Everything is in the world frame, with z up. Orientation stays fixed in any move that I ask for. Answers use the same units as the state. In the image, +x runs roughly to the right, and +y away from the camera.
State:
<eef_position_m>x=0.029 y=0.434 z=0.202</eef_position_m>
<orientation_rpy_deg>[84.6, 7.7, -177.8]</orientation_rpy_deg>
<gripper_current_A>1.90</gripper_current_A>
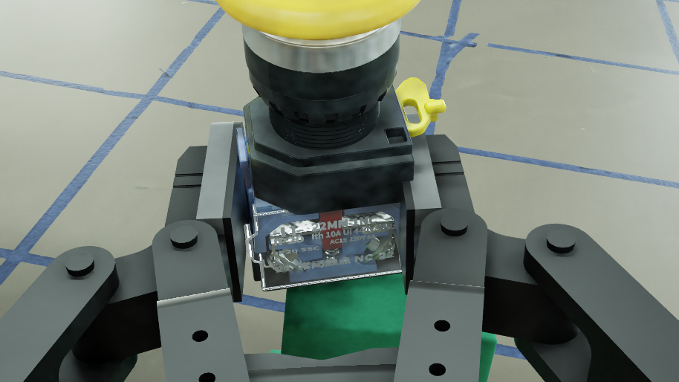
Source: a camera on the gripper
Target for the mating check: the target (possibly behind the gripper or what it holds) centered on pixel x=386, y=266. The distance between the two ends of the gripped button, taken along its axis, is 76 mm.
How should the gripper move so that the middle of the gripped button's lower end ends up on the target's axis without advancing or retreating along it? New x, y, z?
x=0.045 y=0.439 z=0.202
